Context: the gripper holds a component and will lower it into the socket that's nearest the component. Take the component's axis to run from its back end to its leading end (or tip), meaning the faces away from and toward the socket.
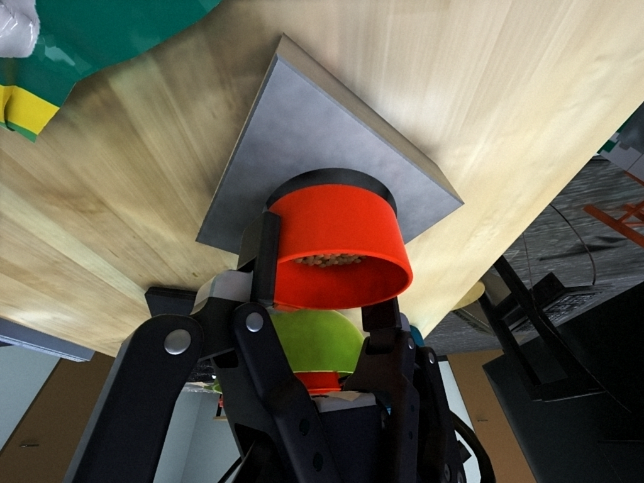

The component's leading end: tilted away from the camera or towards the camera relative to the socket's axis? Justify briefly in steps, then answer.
Leading end at (329, 231)
30 mm back along its center line: (331, 282)
If it were straight, that would be at (333, 277)
The difference has a component of 4.7 px away from the camera
At about 1.08 px/mm, that's 4.7 / 1.08 = 4.4 mm
Its back end leans asin(4.4 / 30) = 8° that way, so its leading end points towards the camera
=> towards
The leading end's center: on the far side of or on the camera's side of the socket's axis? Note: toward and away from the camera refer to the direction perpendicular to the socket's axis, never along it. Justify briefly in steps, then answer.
Leading end at (329, 231), socket at (329, 227)
Gap along the axis ≈ 7.6 mm
Pushed straight in, it lands at (328, 221)
Its miss has a component of 5.6 px towards the camera
Scale that way ≈ 1.2 px/mm
Offset = 5.6 / 1.2 = 4.7 mm
=> camera's side
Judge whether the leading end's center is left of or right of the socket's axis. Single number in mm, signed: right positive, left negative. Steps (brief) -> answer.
Leading end at (329, 231), socket at (329, 227)
Gap along the axis ≈ 7.6 mm
Pushed straight in, it lands at (328, 221)
Its miss has a component of 1.0 px left
Scale that way ≈ 1.71 px/mm
Offset = 1.0 / 1.71 = 0.6 mm
=> -0.6
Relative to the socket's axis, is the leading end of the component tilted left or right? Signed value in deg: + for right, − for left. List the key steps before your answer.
Leading end at (329, 231)
30 mm back along its center line: (331, 282)
If it were straight, that would be at (333, 277)
The difference has a component of 3.0 px left
At about 2.09 px/mm, that's 3.0 / 2.09 = 1.4 mm
Its back end leans asin(1.4 / 30) = 3° that way, so its leading end points right
=> +3
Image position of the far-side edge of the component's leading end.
(332, 260)
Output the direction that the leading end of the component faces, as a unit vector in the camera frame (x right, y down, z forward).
[-0.02, -0.85, 0.53]
